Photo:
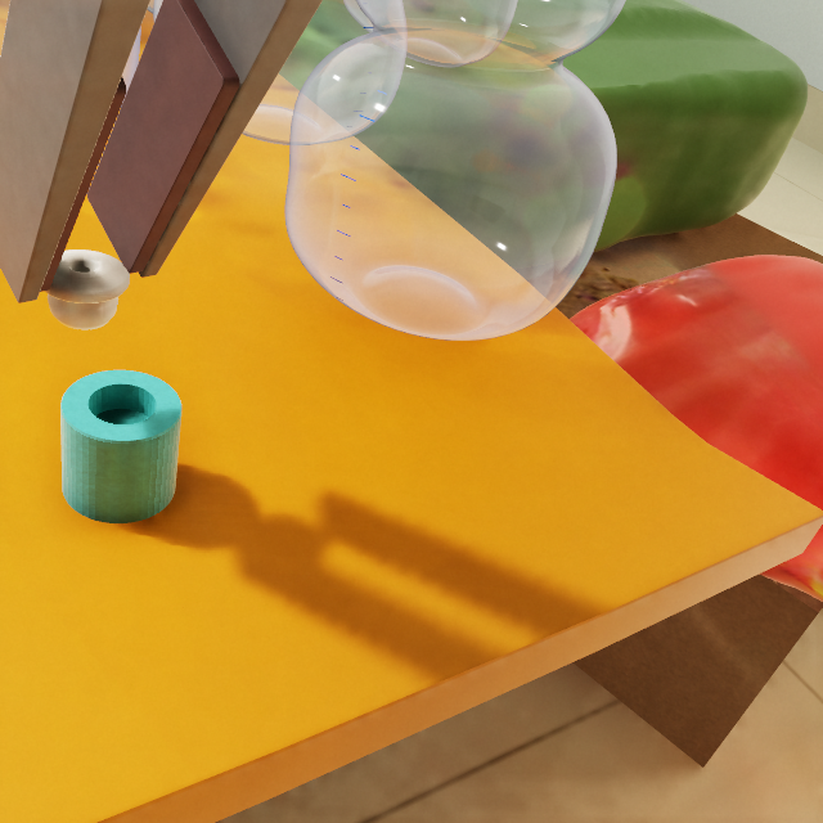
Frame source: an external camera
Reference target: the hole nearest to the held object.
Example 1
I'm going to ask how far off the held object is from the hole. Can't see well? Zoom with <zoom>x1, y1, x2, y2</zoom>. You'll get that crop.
<zoom>0, 210, 250, 460</zoom>
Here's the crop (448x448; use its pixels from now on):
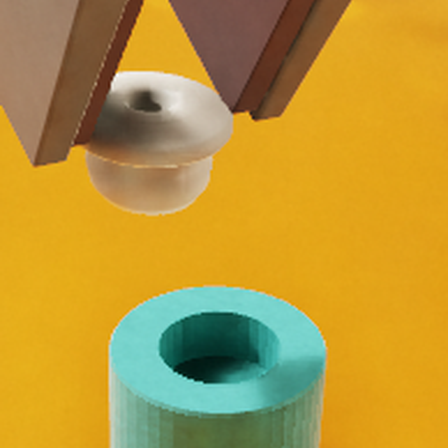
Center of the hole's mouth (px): (220, 346)
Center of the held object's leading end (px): (149, 190)
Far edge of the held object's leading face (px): (151, 162)
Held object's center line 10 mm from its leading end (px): (149, 111)
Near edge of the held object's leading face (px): (148, 220)
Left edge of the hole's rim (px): (157, 345)
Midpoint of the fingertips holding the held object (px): (125, 58)
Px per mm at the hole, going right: 8.7
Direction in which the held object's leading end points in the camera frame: [-0.21, 0.79, 0.58]
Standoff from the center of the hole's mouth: 21.5 mm
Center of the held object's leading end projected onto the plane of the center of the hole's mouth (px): (149, 341)
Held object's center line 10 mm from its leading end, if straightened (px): (149, 112)
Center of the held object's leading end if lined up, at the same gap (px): (225, 197)
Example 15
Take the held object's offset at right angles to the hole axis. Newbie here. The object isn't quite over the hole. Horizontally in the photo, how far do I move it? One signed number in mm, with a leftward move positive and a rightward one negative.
-8.0 mm
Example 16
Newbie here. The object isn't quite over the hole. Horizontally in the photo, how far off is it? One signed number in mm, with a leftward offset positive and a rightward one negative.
+8.0 mm
